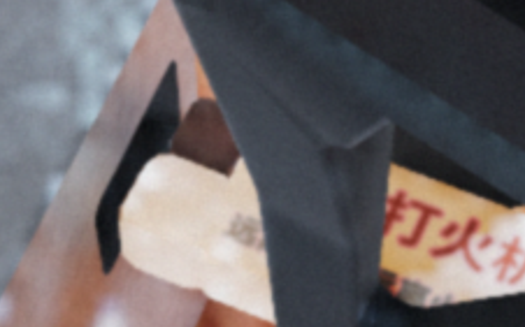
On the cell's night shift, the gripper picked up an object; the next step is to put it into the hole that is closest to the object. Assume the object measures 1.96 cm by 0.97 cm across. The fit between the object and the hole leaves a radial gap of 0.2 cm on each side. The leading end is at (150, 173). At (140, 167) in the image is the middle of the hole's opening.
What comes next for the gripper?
Tilt the object's tail end 5° toward the top of the picture, pivoting on its leading end. Move the object 6 mm to the far side. Then push it straight in.

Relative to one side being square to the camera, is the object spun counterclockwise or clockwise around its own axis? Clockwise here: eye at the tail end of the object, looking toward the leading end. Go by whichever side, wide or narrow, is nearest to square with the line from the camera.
clockwise

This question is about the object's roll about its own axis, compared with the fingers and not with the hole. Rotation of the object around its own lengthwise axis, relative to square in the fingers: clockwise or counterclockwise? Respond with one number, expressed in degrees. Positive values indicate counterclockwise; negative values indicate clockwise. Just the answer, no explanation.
+1
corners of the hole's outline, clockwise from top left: (175, 52), (181, 127), (105, 283), (93, 213)
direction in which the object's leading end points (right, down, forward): [-0.92, -0.37, 0.14]
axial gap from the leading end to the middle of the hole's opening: 3 mm
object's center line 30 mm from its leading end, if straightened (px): (412, 250)
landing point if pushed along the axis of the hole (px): (125, 165)
